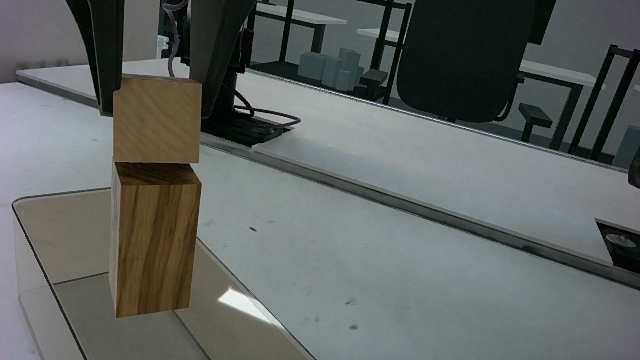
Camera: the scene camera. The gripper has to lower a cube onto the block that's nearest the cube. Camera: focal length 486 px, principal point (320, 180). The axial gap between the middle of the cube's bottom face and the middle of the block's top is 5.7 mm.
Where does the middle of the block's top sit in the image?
(156, 169)
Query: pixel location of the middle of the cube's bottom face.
(156, 154)
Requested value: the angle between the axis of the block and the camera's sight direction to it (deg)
67
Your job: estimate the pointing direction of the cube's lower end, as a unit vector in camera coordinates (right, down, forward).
[-0.09, 0.97, 0.23]
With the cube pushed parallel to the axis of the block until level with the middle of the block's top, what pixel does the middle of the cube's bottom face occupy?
(155, 168)
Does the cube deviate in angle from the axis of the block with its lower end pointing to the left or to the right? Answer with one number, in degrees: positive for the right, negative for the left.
3
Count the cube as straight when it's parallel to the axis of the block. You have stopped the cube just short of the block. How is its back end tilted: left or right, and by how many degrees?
Left, 3°
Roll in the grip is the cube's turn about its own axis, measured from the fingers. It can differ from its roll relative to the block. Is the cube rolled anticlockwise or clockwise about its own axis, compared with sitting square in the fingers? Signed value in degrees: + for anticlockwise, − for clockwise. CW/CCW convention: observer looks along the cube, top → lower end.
-9
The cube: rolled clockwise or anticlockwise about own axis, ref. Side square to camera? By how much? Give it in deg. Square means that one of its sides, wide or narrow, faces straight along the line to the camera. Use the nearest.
1° anticlockwise
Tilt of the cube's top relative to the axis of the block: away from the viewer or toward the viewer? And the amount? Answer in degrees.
10° away
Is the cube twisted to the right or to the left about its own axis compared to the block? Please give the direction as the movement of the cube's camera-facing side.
left
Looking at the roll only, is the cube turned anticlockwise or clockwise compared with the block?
clockwise
